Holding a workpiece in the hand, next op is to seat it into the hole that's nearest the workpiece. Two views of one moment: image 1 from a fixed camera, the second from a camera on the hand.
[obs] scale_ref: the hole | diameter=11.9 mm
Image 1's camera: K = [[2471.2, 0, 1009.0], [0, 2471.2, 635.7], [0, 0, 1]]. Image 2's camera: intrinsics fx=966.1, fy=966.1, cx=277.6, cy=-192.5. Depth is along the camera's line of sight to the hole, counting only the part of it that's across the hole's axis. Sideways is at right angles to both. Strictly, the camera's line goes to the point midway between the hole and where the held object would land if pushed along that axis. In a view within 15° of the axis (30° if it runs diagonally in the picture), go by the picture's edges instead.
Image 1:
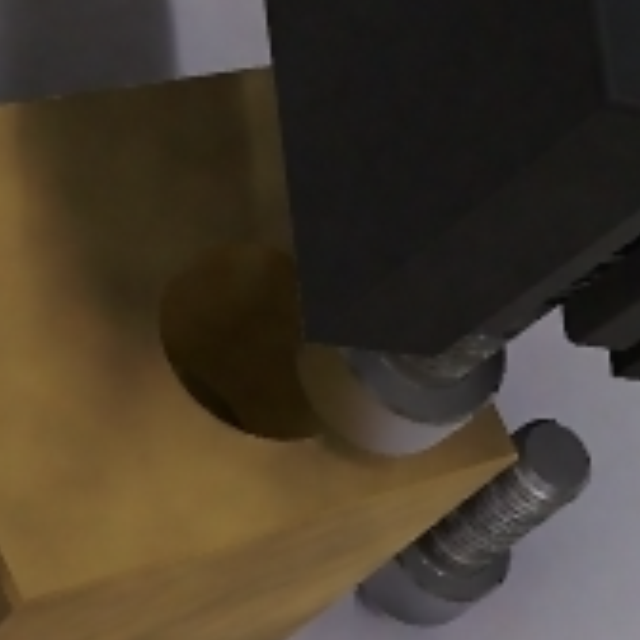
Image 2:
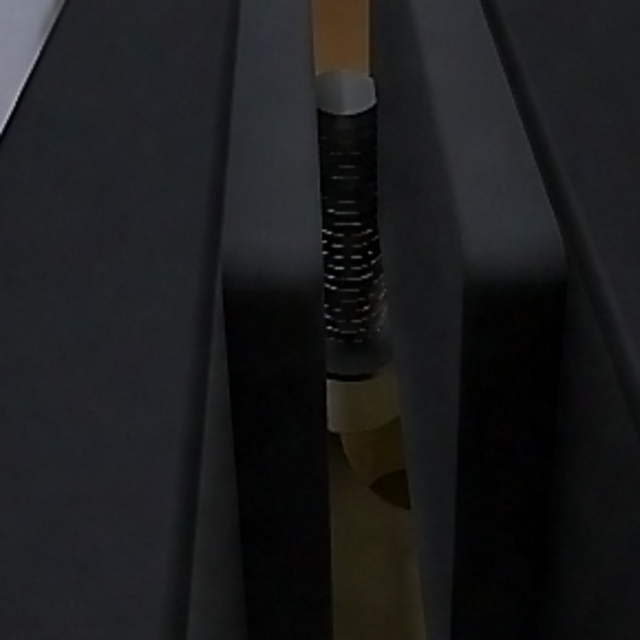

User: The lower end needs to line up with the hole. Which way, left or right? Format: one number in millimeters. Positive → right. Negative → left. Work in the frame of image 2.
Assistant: 5.4
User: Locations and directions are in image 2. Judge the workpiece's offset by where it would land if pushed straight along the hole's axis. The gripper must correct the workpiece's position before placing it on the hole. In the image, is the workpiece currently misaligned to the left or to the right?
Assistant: To the left
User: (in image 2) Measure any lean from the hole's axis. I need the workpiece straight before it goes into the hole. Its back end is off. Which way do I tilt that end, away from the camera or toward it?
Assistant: Toward the camera.
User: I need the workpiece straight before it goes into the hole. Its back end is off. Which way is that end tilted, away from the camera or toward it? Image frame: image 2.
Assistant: Away from the camera.
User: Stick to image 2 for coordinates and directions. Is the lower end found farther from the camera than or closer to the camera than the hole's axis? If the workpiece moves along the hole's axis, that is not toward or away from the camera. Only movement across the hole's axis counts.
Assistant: farther
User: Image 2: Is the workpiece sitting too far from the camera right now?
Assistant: Yes
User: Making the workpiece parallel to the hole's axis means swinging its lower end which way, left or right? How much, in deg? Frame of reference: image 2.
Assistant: right, 1°
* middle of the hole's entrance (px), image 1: [264, 340]
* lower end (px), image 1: [376, 373]
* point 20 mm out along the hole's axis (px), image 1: [432, 172]
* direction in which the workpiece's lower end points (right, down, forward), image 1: [-0.63, 0.27, 0.73]
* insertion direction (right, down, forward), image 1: [-0.63, 0.33, 0.70]
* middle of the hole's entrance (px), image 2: [420, 425]
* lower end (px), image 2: [347, 374]
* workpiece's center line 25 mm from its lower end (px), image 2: [343, 103]
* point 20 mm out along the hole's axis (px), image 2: [422, 232]
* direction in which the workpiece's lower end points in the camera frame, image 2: [0.04, 0.93, 0.36]
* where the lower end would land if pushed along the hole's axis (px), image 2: [348, 395]
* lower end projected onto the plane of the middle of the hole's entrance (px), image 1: [356, 390]
